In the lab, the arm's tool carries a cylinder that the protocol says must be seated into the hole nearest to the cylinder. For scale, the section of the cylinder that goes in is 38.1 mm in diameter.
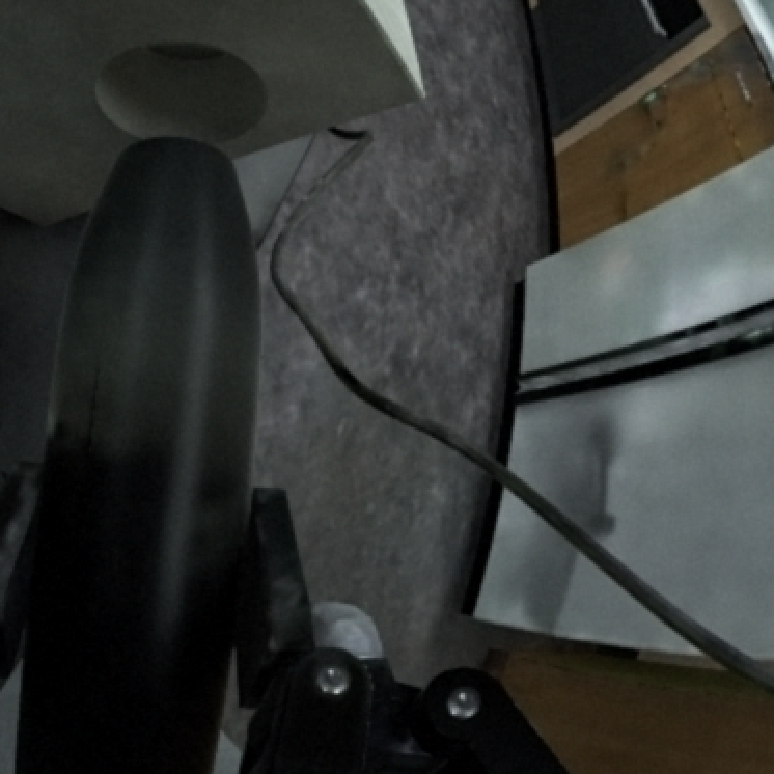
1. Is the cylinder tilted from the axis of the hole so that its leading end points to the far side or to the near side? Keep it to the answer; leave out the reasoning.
Near side
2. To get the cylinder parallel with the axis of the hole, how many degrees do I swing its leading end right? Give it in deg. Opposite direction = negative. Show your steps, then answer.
Leading end at (175,161)
50 mm back along its center line: (155,402)
If it were straight, that would be at (151,399)
The difference has a component of 3.6 px right
At about 5.42 px/mm, that's 3.6 / 5.42 = 0.7 mm
Its tail end leans asin(0.7 / 50) = 1° that way, so its leading end points left
Answer: +1
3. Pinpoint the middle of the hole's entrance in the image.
(181,99)
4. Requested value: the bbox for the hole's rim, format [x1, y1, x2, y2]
[95, 40, 267, 146]
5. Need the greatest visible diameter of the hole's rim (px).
172
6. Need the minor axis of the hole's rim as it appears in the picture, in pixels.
105
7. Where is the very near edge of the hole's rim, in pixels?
(186,40)
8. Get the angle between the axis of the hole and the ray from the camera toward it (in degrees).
52
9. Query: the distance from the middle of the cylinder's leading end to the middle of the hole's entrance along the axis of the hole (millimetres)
16.6
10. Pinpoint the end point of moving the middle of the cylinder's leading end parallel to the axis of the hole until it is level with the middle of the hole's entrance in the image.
(180,99)
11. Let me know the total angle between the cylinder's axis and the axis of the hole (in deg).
4
